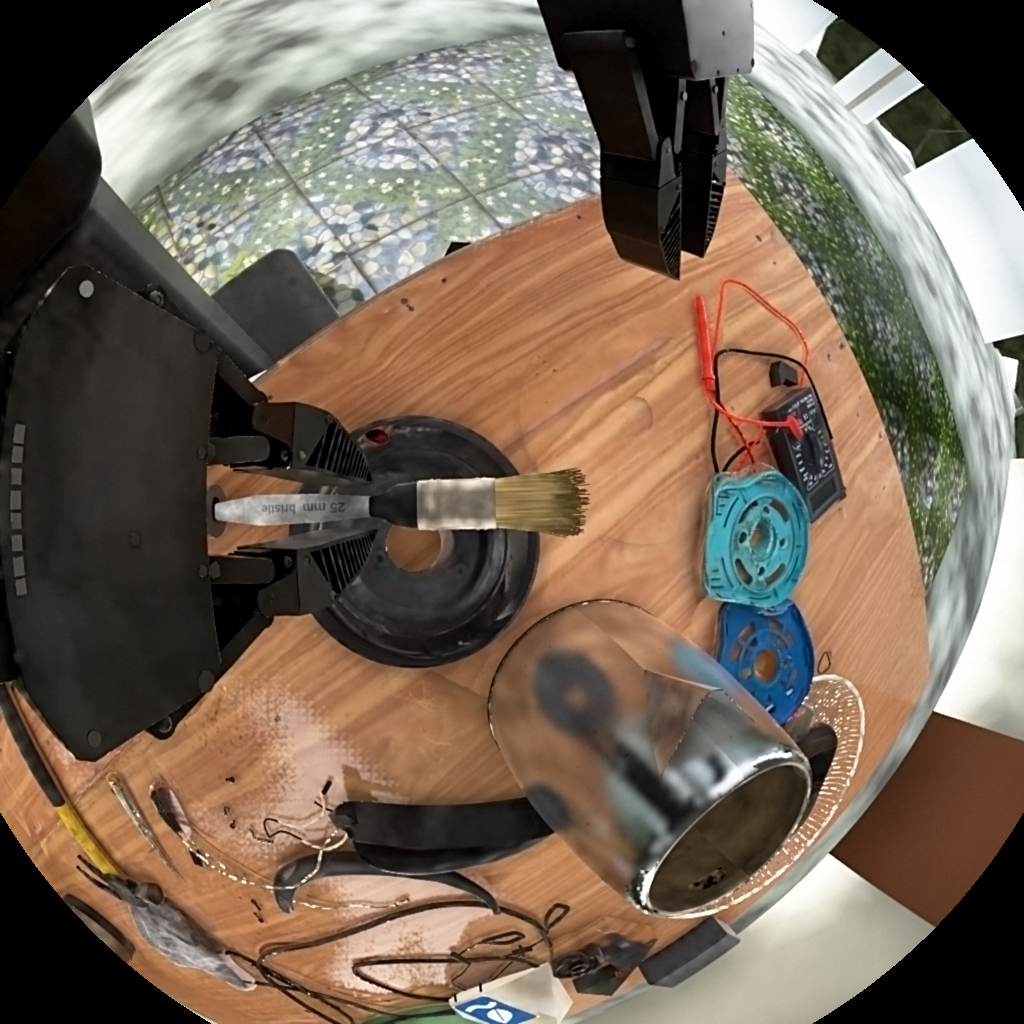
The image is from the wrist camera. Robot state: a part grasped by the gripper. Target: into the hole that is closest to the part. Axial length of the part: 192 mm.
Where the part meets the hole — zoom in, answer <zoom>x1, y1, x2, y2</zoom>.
<zoom>170, 440, 320, 590</zoom>
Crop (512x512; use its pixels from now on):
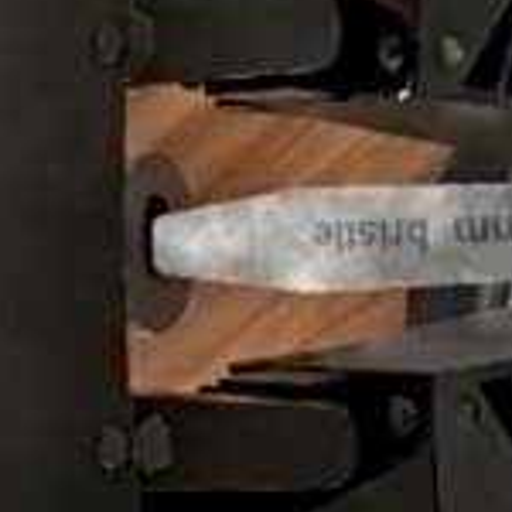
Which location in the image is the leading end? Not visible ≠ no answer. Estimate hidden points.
[165, 244]
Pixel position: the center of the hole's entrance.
[156, 242]
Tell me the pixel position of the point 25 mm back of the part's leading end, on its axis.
[280, 240]
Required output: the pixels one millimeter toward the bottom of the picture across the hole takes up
6.1
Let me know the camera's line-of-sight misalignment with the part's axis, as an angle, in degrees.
47
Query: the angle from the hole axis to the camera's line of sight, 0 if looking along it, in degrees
60
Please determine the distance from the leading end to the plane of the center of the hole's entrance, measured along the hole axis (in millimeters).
5.7
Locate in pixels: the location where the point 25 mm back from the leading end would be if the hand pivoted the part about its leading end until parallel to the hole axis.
[299, 241]
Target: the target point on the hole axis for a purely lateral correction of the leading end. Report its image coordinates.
[184, 241]
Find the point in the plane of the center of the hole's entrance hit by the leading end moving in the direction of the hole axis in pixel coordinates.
[137, 245]
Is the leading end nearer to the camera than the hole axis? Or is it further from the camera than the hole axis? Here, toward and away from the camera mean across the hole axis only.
Nearer
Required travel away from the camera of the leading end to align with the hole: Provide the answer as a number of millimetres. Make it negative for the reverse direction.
7.0
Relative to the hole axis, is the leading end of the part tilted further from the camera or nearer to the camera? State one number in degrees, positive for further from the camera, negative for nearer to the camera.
14
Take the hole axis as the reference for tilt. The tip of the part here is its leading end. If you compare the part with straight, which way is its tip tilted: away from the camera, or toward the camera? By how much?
Away from the camera, 14 degrees
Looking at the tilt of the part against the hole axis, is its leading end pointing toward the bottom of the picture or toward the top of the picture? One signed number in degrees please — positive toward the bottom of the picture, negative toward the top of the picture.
1
